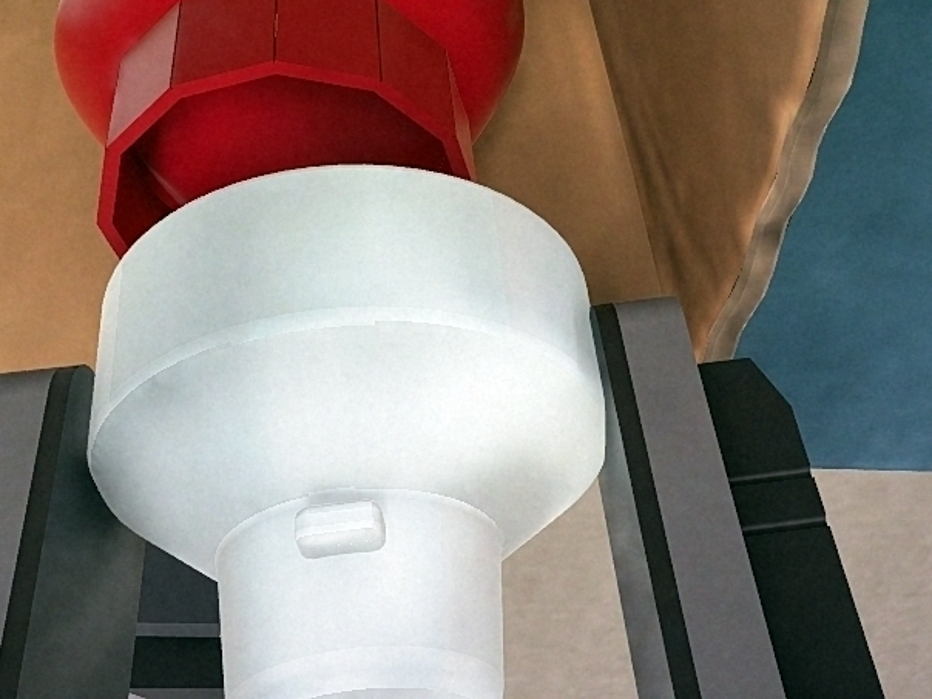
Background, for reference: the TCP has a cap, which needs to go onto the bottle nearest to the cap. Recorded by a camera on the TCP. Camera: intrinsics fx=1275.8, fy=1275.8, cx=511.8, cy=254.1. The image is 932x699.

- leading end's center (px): [351, 321]
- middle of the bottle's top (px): [291, 215]
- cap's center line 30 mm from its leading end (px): [365, 657]
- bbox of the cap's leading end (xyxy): [102, 161, 586, 443]
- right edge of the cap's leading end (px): [583, 316]
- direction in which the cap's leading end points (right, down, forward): [-0.11, -0.78, 0.61]
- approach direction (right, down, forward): [-0.11, -0.70, 0.70]
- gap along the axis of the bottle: 14.0 mm
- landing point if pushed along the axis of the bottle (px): [347, 212]
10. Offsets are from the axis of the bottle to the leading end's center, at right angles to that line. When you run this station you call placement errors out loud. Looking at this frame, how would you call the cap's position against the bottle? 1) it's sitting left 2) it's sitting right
2
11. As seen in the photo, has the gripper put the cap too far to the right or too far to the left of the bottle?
It has put it too far to the right.
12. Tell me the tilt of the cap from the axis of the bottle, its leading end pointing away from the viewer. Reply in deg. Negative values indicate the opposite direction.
-7
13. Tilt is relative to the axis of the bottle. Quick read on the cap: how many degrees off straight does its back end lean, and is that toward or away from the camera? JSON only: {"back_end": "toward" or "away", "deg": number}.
{"back_end": "away", "deg": 7}
